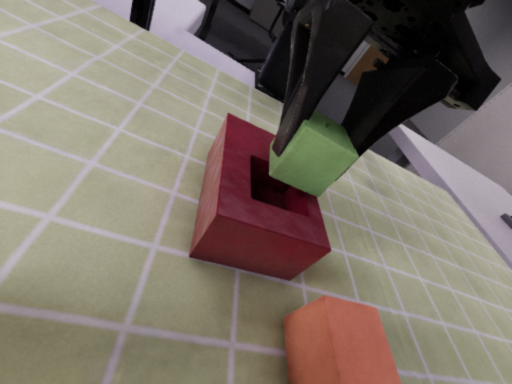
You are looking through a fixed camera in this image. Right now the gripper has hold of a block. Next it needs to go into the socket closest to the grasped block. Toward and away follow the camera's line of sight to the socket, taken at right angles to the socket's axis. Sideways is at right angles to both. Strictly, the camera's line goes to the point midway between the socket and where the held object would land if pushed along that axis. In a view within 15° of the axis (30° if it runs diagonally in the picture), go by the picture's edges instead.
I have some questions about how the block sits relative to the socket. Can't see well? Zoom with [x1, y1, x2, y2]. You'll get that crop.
[220, 100, 370, 250]
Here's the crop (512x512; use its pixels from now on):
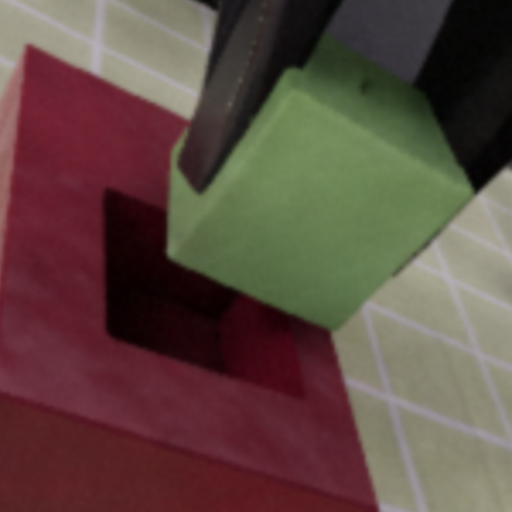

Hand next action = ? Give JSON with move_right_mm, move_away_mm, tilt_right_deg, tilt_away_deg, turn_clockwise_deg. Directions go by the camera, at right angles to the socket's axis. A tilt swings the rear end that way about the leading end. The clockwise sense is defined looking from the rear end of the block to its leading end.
{"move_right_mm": -0.7, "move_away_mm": -16.7, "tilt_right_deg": 0, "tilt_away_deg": 0, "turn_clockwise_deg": -6}

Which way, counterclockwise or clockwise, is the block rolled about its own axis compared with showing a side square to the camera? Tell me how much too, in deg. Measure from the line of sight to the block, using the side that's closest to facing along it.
25° counterclockwise

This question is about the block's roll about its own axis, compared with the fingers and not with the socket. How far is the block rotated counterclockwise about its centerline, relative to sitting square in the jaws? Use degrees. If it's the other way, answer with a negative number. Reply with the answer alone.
-1

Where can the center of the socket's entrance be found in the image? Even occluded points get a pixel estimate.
x=202, y=290

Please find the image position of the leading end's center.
x=250, y=238

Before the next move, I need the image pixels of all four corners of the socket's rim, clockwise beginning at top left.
x=103, y=183, x=275, y=256, x=311, y=407, x=105, y=335

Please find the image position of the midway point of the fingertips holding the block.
x=278, y=222

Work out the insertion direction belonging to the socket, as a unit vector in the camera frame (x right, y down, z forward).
[-0.48, 0.63, 0.61]

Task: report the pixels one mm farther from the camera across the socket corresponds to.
3.2

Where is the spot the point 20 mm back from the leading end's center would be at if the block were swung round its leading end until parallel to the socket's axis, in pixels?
x=317, y=158

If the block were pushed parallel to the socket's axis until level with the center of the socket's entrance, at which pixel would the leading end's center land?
x=236, y=255

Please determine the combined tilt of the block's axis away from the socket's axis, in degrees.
0
